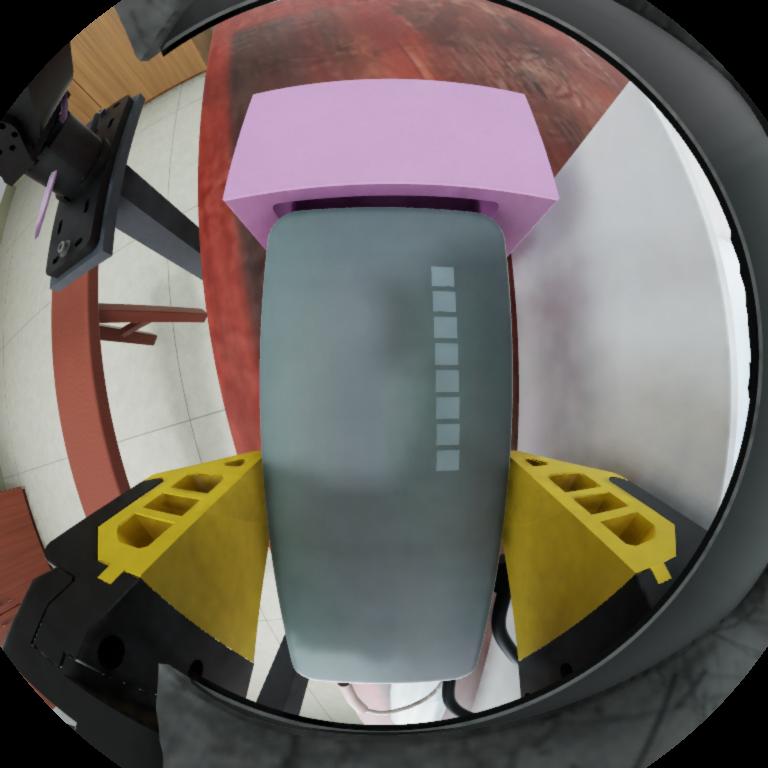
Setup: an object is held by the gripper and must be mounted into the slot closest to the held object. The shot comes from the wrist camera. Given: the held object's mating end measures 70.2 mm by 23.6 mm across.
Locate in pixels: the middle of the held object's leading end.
(386, 222)

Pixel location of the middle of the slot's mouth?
(385, 215)

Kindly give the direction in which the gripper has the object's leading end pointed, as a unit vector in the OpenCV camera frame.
[0.00, -1.00, -0.01]

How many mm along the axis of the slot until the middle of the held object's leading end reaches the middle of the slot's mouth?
3.5 mm

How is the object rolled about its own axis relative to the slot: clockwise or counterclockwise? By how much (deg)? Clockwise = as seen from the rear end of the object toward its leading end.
clockwise, 1 deg

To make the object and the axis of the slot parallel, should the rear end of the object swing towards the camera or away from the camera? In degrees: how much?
towards, 2 deg

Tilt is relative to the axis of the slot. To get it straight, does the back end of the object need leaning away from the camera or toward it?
Toward the camera

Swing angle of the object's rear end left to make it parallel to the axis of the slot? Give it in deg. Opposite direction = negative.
-1

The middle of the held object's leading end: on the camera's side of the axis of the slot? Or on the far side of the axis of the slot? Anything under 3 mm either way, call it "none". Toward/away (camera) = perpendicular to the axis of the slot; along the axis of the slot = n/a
none

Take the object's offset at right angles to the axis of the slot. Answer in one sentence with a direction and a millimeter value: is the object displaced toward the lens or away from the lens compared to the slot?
It is displaced 1.7 mm toward the lens.

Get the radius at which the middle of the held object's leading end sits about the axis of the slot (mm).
1.7 mm
